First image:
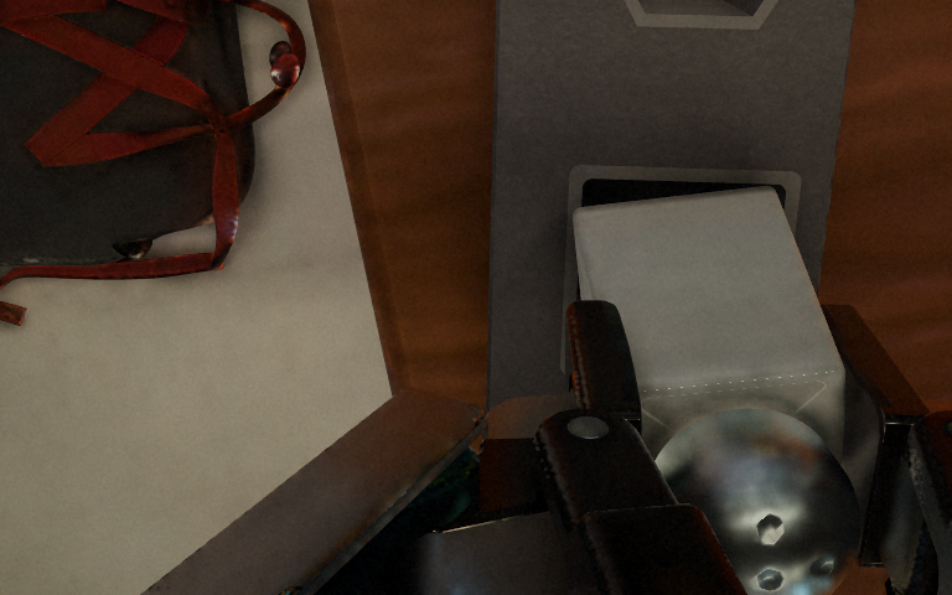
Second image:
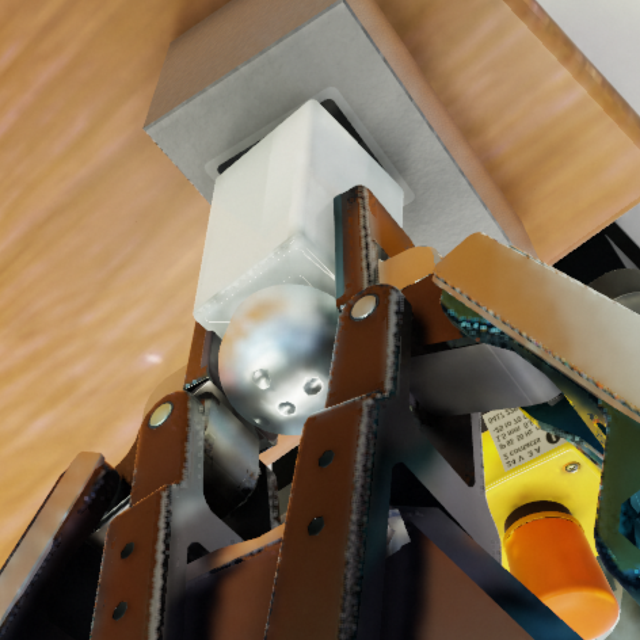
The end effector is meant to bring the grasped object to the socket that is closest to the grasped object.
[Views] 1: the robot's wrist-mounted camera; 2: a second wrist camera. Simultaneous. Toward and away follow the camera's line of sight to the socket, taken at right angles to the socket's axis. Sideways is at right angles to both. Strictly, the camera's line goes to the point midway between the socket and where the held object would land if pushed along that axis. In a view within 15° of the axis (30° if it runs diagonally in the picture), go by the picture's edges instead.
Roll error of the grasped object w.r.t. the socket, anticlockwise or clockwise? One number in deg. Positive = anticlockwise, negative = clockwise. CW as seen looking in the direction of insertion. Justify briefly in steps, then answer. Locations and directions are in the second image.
Across its leading end, its midline runs from [261, 138] to [354, 229]
Matched to the socket, that would run from [270, 132] to [346, 234]
So it's rolled about 9° anticlockwise
Answer: 9
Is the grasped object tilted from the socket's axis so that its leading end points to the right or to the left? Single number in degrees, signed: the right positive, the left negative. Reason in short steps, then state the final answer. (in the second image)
Leading end at [309, 184]
50 mm back along its center line: [296, 302]
If it were straight, that would be at [317, 317]
The difference has a component of 19.1 px to the left
At about 5.01 px/mm, that's 19.1 / 5.01 = 3.8 mm
Its rear end leans asin(3.8 / 50) = 4° that way, so its leading end points to the right
Answer: 4
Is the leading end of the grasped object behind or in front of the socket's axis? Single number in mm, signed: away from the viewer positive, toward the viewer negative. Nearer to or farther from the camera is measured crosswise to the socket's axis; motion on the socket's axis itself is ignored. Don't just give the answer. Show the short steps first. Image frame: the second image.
The second image: leading end at [309, 184], socket at [310, 182]
The first image: leading end at [677, 285], socket at [676, 277]
Let g be the gap along the axis, d the offset away from the second image's camera, and s the offset to the right in the second image
s ≈ -0.5 mm
In the second image it looks 0.5 mm out along the axis: 0.53 g + 0.85 d = 0.5
In the first image it looks 1.4 mm out along the axis: 0.34 g - 0.55 d - 0.76 s = 1.4
Solving: g = 2.0 mm, d = -0.6 mm
Answer: -0.6
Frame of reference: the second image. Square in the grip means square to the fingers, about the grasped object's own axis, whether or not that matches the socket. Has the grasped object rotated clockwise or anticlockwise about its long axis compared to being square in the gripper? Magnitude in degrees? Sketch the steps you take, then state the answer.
Across its leading end, its midline runs from [261, 138] to [354, 229]
Square in the fingers, that would run from [268, 133] to [347, 233]
So it's rolled about 7° anticlockwise
Answer: anticlockwise, 7 degrees
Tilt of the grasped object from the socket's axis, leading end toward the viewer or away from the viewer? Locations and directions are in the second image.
away
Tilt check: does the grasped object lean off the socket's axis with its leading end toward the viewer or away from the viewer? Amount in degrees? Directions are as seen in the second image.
away, 5 degrees
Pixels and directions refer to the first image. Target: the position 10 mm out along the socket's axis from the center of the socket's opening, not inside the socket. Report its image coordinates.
[683, 296]
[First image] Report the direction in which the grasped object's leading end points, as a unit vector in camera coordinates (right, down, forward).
[0.03, -0.44, 0.90]
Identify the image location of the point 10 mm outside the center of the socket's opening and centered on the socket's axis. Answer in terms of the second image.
[312, 204]
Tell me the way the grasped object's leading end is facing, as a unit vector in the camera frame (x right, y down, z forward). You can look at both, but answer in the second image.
[0.07, -0.43, 0.90]
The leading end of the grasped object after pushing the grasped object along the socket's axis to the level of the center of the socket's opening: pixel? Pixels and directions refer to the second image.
[308, 180]
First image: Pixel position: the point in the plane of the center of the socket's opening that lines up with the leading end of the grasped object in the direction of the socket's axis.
[676, 281]
